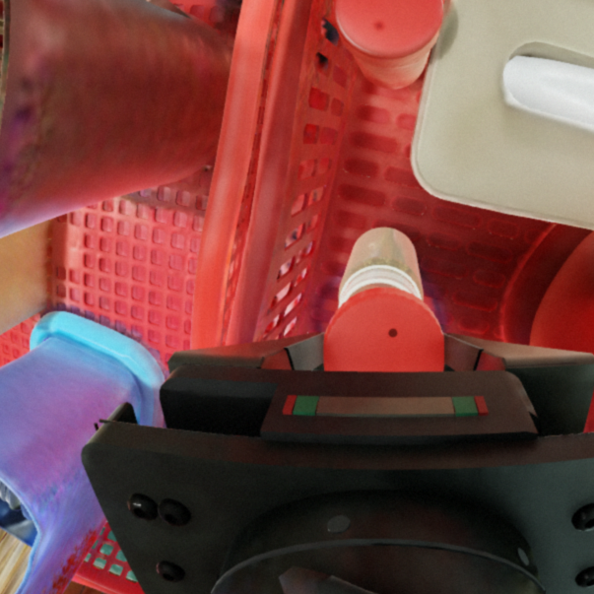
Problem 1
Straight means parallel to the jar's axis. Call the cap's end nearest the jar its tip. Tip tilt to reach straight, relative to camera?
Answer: 12.9° toward the camera.
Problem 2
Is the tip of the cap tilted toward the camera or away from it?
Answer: away
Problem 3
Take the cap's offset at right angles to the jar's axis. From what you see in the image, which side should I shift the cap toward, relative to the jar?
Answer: The left
